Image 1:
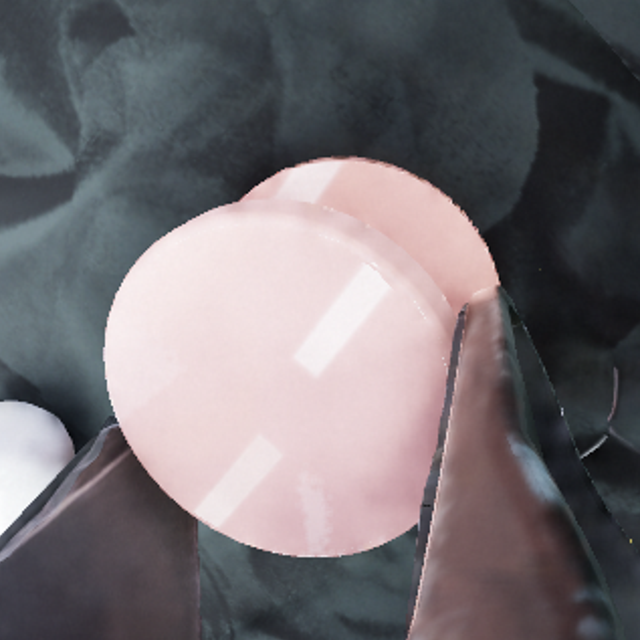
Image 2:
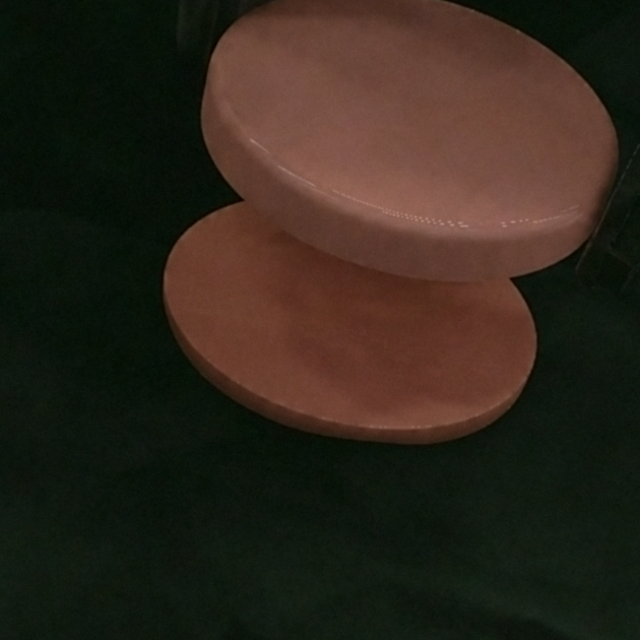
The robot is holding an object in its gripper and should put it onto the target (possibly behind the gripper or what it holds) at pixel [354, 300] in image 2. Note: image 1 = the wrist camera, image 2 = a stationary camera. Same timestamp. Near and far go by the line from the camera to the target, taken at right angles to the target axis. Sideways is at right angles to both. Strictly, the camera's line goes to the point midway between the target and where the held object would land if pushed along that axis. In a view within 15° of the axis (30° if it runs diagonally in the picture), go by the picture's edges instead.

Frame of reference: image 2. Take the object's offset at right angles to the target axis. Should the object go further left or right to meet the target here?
left
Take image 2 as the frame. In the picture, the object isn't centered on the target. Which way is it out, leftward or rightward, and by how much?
Rightward, 1.6 mm
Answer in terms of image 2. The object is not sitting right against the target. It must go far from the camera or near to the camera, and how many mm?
Far from the camera, by 2.9 mm.
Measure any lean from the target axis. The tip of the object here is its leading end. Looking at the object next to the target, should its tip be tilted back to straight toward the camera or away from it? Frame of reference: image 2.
Its tip should be tilted back toward the camera.
